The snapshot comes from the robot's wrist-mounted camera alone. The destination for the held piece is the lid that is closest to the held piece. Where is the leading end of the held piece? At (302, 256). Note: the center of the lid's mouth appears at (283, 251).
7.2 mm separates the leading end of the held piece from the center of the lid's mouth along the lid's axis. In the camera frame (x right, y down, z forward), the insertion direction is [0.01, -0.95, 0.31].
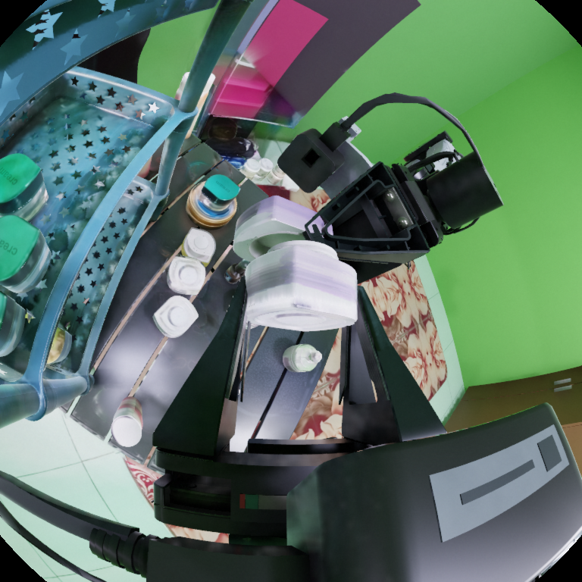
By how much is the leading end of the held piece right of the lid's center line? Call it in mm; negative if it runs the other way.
9.6
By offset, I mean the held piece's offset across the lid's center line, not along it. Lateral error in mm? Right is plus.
9.6 mm
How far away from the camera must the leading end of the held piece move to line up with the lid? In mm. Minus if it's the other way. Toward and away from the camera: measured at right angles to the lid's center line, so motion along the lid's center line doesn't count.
8.3
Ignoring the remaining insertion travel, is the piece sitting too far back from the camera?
No.
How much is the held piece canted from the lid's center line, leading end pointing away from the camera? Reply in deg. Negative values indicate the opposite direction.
-0.9
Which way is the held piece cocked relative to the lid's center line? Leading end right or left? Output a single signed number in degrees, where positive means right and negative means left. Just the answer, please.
1.1
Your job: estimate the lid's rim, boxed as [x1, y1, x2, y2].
[249, 233, 318, 265]
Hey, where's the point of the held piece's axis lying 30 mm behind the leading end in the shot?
(300, 315)
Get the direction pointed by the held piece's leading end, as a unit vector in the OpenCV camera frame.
[0.03, -0.95, 0.30]
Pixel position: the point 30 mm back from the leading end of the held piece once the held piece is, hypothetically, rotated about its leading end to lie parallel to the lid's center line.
(302, 315)
